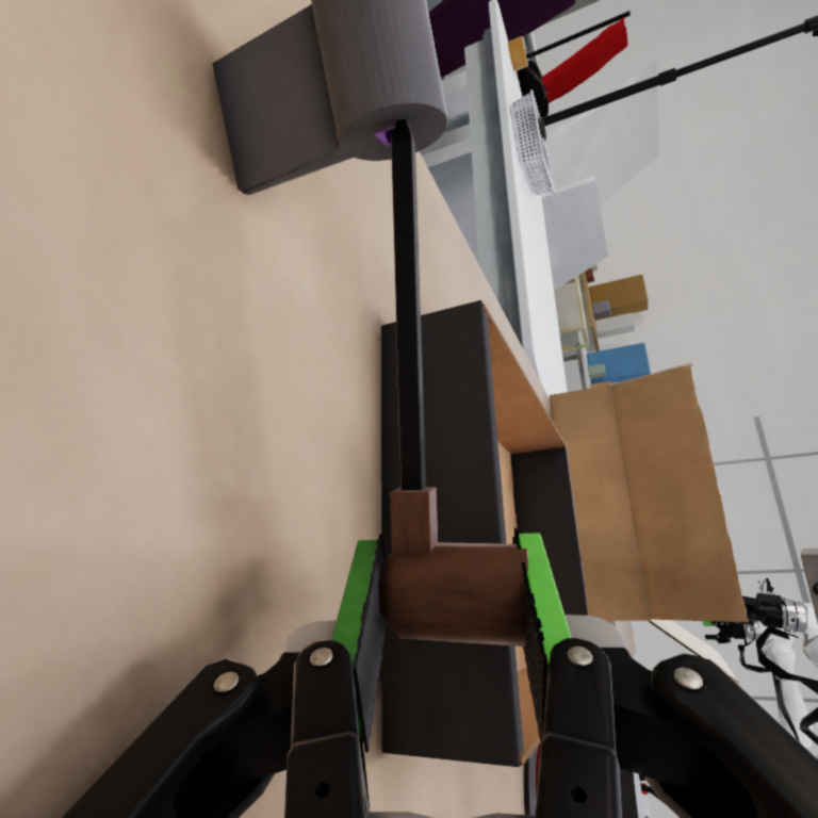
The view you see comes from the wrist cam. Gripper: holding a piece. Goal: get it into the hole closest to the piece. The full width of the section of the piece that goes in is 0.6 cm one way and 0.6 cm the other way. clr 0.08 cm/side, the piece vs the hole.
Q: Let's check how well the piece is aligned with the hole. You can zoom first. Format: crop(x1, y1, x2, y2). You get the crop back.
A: crop(290, 70, 480, 260)
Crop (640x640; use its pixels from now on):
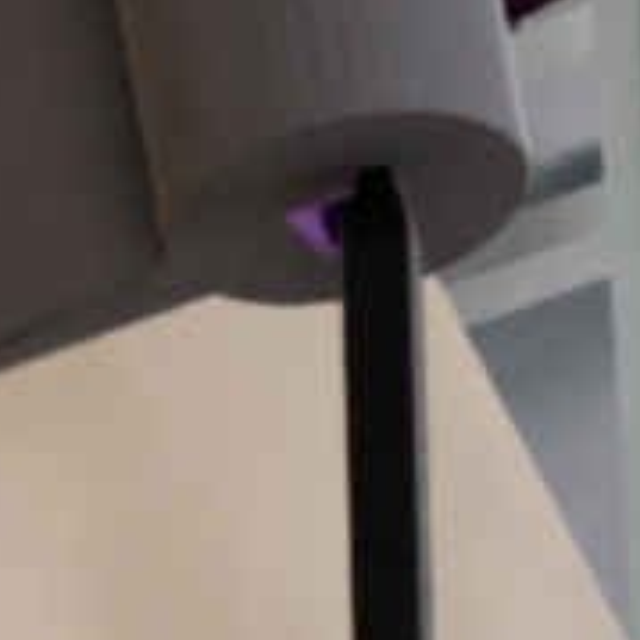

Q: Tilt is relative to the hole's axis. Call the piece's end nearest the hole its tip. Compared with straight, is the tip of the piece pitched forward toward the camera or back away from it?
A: The tip is pitched back away from the camera.

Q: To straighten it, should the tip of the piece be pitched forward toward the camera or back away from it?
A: The tip should be pitched forward toward the camera.

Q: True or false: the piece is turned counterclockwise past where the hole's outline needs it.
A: False

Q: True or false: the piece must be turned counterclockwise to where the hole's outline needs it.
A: True

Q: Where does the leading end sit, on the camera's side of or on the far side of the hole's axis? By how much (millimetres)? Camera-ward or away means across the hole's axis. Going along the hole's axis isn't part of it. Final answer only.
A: camera's side, 8 mm

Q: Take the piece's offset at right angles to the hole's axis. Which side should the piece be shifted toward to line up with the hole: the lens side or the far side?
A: the far side

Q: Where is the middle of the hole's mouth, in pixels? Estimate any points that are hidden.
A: (349,218)

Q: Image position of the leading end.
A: (379,173)

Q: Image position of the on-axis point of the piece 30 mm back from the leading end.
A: (389,519)

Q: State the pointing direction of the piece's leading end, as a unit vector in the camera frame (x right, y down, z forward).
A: [-0.03, -1.00, 0.03]

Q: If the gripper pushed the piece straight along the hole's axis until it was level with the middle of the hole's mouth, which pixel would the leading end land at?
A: (378,166)
